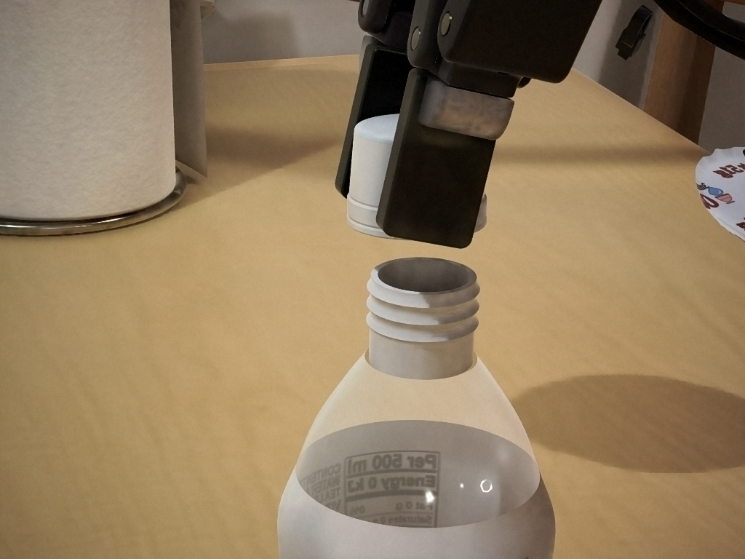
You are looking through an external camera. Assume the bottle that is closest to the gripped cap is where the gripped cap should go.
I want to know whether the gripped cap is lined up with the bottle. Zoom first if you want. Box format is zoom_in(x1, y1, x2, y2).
zoom_in(270, 130, 520, 380)
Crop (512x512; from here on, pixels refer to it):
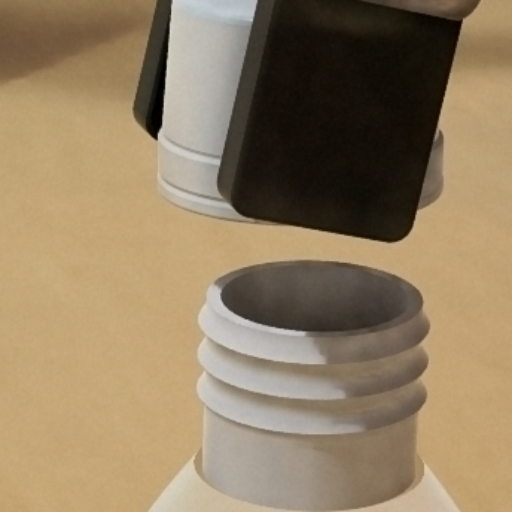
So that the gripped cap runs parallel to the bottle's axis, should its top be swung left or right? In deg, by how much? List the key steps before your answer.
Leading end at (300, 189)
10 mm back along its center line: (300, 104)
If it were straight, that would be at (302, 106)
The difference has a component of 2.0 px left
At about 8.77 px/mm, that's 2.0 / 8.77 = 0.2 mm
Its top leans asin(0.2 / 10) = 1° that way, so its leading end points right
Final answer: 1° right
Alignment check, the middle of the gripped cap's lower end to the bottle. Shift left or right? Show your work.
Leading end at (300, 189), bottle at (314, 297)
Gap along the axis ≈ 11.8 mm
Pushed straight on, it lands at (297, 286)
Its miss has a component of 17.7 px left
Scale that way ≈ 8.67 px/mm
Offset = 17.7 / 8.67 = 2.0 mm
Final answer: Right
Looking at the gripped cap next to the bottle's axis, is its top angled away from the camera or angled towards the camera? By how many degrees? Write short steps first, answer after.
If it were straight, the gripped cap would be seen about 71° from end-on
It's seen about 75° from end-on
Its top leans 75 - 71 = 4° away from the camera, so its leading end points towards the camera
Final answer: 4° away
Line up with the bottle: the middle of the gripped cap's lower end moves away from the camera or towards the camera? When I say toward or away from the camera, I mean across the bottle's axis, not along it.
Towards
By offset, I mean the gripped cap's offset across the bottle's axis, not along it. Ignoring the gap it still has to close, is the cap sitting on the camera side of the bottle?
No
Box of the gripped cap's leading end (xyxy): [157, 153, 443, 227]
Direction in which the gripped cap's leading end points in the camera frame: [0.00, 0.96, 0.28]
